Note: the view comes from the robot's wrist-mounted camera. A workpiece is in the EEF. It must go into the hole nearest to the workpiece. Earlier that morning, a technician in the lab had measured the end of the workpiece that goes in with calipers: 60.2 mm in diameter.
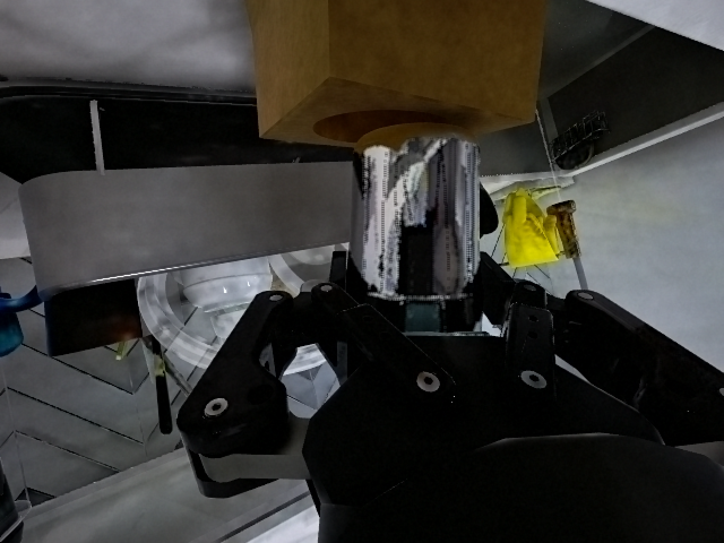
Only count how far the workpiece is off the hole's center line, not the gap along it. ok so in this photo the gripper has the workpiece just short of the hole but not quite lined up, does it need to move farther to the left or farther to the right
farther to the left
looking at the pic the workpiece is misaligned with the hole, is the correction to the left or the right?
to the left
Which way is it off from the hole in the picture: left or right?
Right
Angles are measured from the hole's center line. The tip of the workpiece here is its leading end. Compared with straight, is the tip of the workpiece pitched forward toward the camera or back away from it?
The tip is pitched back away from the camera.
